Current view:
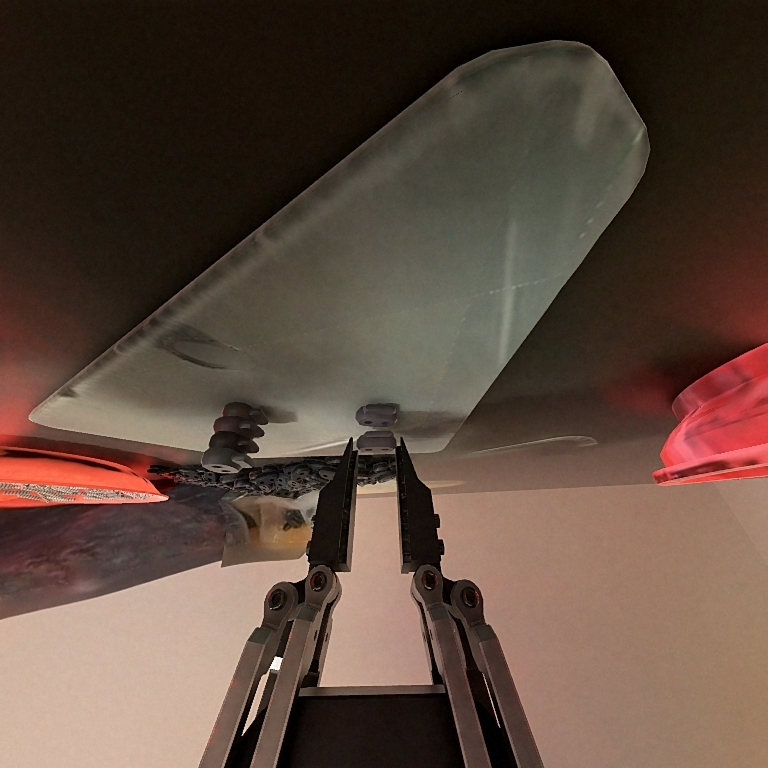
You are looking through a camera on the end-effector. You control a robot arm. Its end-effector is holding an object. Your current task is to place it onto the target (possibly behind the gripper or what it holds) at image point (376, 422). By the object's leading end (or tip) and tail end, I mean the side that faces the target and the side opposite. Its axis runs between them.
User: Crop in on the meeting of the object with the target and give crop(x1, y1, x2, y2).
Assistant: crop(330, 390, 430, 490)
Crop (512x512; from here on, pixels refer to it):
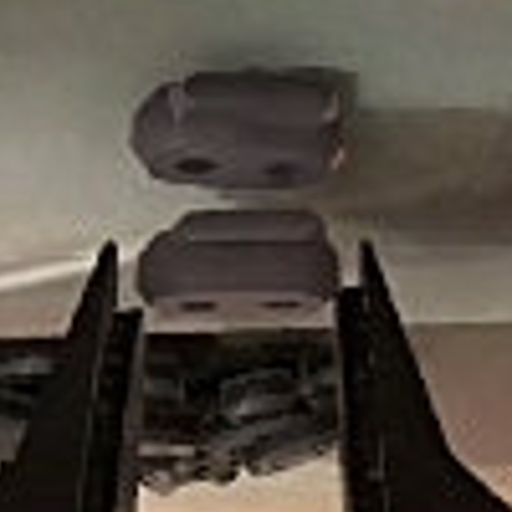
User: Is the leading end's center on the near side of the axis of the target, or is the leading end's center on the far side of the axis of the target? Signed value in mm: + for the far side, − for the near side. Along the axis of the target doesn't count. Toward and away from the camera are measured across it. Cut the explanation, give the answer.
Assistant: 14.3
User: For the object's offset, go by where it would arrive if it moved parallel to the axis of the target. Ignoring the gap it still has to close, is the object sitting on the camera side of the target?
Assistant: No
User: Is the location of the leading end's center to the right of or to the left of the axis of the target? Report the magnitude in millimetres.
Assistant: 0.2 mm left
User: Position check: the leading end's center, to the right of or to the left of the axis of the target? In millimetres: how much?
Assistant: 0.2 mm left
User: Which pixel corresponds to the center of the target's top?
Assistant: (239, 168)
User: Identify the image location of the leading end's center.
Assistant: (238, 240)
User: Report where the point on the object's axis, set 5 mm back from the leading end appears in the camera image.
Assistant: (238, 285)
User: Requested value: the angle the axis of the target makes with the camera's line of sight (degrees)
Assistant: 69
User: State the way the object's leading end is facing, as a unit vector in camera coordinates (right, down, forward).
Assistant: [-0.01, -0.88, 0.47]
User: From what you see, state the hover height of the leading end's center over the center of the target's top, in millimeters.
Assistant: 2.8
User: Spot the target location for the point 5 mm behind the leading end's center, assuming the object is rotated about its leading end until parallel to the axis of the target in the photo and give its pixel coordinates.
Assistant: (239, 285)
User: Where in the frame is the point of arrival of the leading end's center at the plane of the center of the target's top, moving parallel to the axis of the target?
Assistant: (237, 215)
